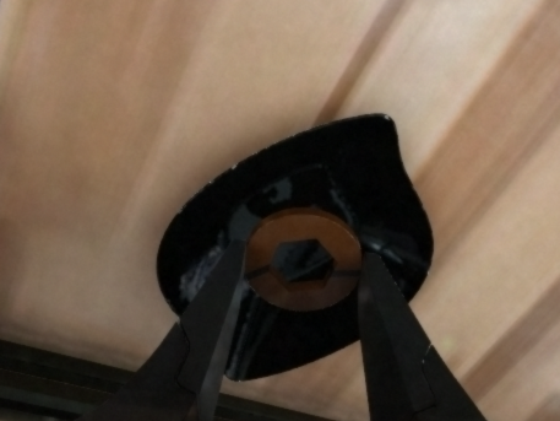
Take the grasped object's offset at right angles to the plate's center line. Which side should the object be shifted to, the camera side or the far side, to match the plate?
The far side, 7 mm.
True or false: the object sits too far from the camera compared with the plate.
False
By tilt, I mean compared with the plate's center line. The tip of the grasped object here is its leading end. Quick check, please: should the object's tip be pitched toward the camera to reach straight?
Yes
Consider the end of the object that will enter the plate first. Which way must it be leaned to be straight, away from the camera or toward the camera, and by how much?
Toward the camera, 2°
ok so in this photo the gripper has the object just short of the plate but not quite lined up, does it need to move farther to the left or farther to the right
farther to the left
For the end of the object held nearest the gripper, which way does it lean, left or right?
left
